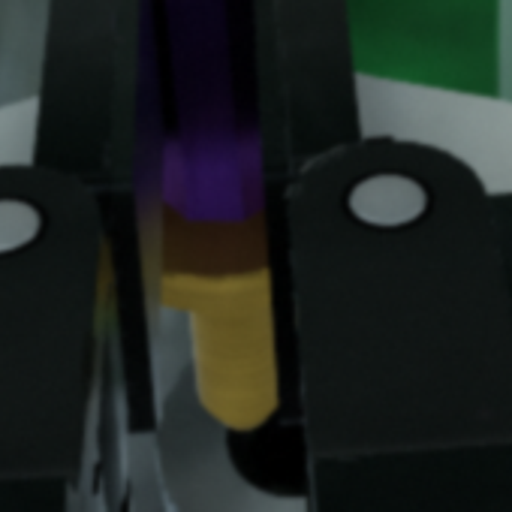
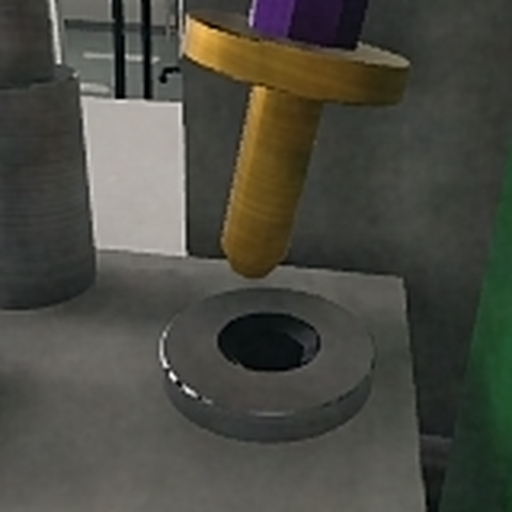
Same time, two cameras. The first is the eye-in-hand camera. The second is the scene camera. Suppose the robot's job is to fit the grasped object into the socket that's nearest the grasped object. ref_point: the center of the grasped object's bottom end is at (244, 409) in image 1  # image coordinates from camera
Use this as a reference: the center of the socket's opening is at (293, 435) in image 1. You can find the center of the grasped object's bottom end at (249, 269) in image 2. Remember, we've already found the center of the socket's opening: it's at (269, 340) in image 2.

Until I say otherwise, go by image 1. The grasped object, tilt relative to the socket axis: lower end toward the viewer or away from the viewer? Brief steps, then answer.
If it were straight, the grasped object would be seen about 32° from end-on
It's seen about 42° from end-on
Its rear end leans 42 - 32 = 10° away from the viewer, so its lower end points toward the viewer
Answer: Toward
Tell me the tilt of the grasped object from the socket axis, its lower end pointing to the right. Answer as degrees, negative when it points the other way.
-1
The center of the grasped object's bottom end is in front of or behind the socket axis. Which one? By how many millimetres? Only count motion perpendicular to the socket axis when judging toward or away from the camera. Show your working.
Image 1: lower end at (244, 409), socket at (293, 435)
Image 2: lower end at (249, 269), socket at (269, 340)
Let g be the gap along the axis, d the offset away from image 1's camera, and s the offset to the right in image 1
s ≈ -4.2 mm
In image 1 it looks 2.6 mm out along the axis: 0.52 g + 0.85 d + 0.02 s = 2.6
In image 2 it looks 8.4 mm out along the axis: 0.82 g + 0.16 d - 0.55 s = 8.4
Solving: g = 7.7 mm, d = -1.6 mm
Answer: 1.6 mm in front
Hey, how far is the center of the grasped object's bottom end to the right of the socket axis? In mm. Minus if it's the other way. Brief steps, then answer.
Lower end at (244, 409), socket at (293, 435)
Gap along the axis ≈ 7.7 mm
Pushed straight in, it lands at (250, 456)
Its miss has a component of 45.6 px to the left
Scale that way ≈ 10.77 px/mm
Offset = 45.6 / 10.77 = 4.2 mm
Answer: -4.2
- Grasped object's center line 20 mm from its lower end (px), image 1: (229, 245)
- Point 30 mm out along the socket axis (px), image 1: (273, 239)
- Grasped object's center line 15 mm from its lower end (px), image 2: (275, 153)
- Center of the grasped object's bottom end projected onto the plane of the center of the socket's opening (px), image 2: (248, 322)
